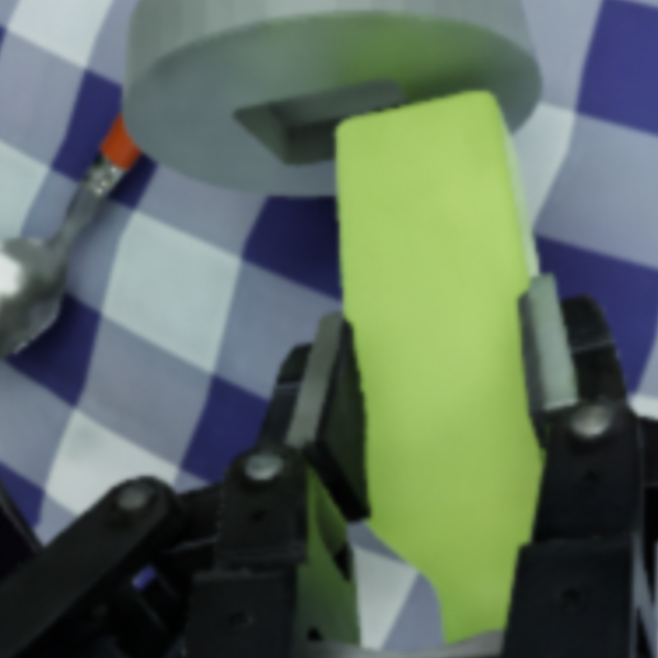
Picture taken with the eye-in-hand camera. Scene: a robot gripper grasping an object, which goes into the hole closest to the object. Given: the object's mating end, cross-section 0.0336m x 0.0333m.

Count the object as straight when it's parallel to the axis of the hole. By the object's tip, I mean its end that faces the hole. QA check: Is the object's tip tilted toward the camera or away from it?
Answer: The tip is tilted 5° away from the camera.
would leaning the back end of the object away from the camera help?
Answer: yes
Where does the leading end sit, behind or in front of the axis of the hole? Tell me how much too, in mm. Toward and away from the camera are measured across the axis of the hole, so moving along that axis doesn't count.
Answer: 1 mm behind
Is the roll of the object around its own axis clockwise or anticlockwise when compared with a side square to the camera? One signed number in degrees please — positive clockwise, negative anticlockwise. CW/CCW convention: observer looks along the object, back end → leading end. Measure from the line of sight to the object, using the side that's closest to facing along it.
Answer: -11
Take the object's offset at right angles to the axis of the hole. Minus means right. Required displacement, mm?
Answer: 20 mm
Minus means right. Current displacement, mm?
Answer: -20 mm
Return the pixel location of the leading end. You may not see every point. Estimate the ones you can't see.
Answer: (429, 135)
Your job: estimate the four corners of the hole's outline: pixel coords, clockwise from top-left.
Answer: (225, 110), (392, 75), (431, 138), (288, 167)
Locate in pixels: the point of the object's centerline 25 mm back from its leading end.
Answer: (443, 242)
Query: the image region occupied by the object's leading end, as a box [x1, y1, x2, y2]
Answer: [332, 82, 515, 178]
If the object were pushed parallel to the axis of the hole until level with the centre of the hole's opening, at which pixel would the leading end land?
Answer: (427, 118)
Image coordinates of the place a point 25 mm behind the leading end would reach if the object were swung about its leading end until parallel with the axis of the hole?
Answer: (448, 244)
